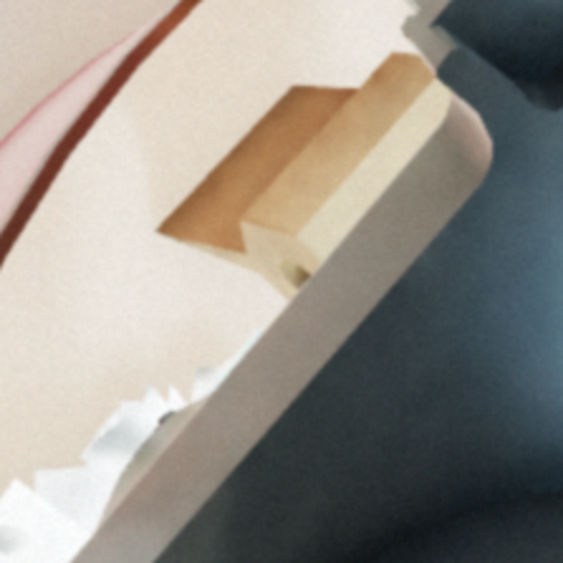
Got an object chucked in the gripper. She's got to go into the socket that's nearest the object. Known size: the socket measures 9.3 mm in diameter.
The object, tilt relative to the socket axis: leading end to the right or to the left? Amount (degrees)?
10° left
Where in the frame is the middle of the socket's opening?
[302, 280]
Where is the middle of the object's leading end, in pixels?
[260, 332]
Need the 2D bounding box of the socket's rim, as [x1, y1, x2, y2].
[278, 259, 326, 301]
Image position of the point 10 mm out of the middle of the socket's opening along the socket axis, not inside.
[262, 327]
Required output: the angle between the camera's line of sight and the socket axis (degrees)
70
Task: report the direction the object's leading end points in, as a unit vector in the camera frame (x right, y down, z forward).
[0.47, -0.77, 0.43]
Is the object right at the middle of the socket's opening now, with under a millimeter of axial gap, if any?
No
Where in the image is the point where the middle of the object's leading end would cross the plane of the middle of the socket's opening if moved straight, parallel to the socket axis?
[301, 285]
